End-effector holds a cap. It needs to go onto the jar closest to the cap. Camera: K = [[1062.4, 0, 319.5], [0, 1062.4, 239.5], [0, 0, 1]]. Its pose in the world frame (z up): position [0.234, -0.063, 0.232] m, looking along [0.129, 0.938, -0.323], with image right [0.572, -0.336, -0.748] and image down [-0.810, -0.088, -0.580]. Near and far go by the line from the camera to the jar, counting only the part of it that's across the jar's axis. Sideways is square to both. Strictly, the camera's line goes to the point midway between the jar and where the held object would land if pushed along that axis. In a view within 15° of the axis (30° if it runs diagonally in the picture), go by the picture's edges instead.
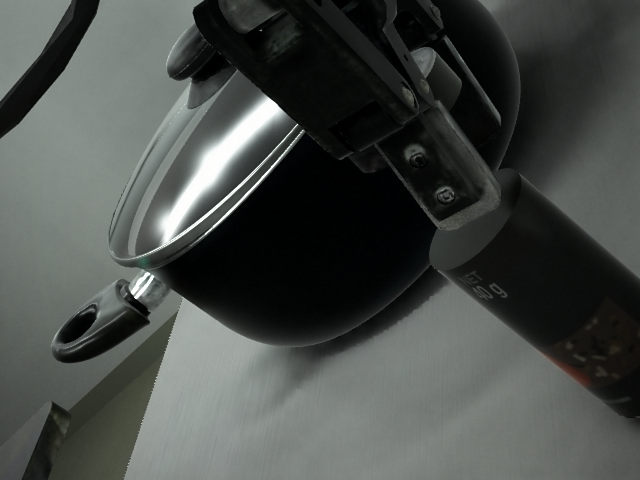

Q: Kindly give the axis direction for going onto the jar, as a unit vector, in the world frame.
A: [0.00, 0.00, -1.00]
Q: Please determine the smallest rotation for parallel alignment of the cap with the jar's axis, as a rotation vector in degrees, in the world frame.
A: [-1, -6, 0]
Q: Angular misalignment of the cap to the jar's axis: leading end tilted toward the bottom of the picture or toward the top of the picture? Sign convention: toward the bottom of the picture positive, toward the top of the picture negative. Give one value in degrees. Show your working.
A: Leading end at [409, 124]
10 mm back along its center line: [387, 101]
If it were straight, that would be at [385, 103]
The difference has a component of 3.7 px toward the top of the picture
At about 3.36 px/mm, that's 3.7 / 3.36 = 1.1 mm
Its rear end leans asin(1.1 / 10) = 6° that way, so its leading end points toward the bottom of the picture
Final answer: 6
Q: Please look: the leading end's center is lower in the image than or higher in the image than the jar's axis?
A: Higher
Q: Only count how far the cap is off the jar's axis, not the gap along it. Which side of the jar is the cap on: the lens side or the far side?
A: the lens side
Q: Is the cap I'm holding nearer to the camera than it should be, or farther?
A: It's nearer than it should be.
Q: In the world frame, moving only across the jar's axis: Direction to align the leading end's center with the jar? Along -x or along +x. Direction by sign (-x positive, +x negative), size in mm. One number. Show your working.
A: Move toward the bottom of the picture ≈ 9.4 mm, along [-0.97, 0.26, 0.00]
Move to the far side ≈ 2.2 mm, along [0.26, 0.97, 0.00]
x: 9.4 × -0.97 + 2.2 × 0.26 = -8.5 mm
Final answer: 8.5
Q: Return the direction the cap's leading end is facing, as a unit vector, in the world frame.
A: [-0.11, 0.01, -0.99]
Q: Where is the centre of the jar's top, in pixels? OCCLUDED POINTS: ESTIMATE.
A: [473, 218]
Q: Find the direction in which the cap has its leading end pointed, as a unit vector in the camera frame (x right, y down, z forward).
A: [0.68, 0.66, 0.32]
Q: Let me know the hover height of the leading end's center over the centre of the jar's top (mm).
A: 37.6 mm
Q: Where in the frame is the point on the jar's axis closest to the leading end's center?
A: [387, 146]
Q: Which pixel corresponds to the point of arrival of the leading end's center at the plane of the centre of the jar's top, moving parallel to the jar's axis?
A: [495, 197]
